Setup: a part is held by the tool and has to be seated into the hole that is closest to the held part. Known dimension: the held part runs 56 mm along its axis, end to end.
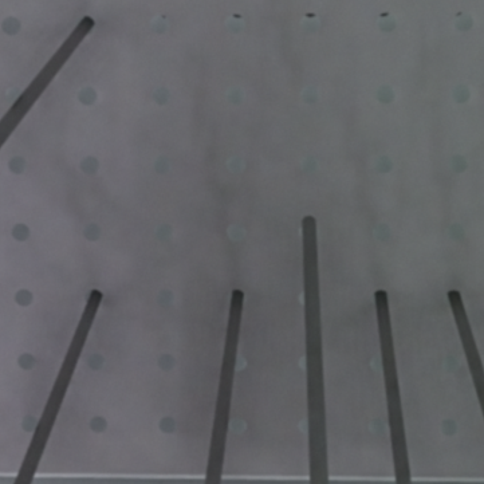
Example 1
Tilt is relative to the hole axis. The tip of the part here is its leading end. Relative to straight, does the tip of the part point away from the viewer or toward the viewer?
toward
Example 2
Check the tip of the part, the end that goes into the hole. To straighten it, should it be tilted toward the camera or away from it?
Away from it
